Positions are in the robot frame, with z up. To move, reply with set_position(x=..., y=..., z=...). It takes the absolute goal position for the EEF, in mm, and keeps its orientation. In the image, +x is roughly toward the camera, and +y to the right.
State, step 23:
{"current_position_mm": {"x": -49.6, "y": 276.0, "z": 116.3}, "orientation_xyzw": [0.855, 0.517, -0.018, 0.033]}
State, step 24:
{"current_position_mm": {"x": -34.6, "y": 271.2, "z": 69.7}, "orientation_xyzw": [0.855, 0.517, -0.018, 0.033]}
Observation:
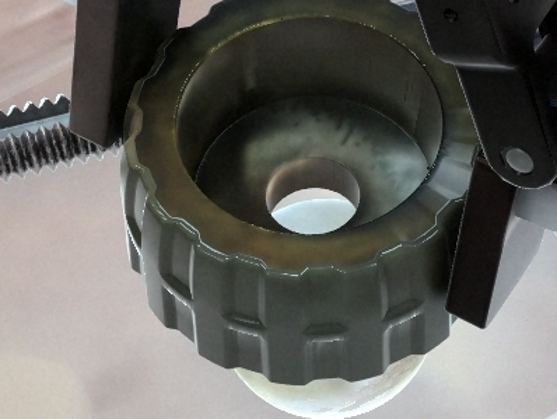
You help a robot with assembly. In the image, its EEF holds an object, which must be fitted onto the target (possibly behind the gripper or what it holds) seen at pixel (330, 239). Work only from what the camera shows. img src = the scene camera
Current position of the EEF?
{"x": -34.6, "y": 271.2, "z": 69.7}
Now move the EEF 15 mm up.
set_position(x=-34.6, y=271.2, z=84.7)
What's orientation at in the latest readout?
[0.855, 0.517, -0.018, 0.033]
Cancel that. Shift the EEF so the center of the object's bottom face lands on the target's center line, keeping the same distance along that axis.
set_position(x=-35.2, y=273.9, z=69.7)
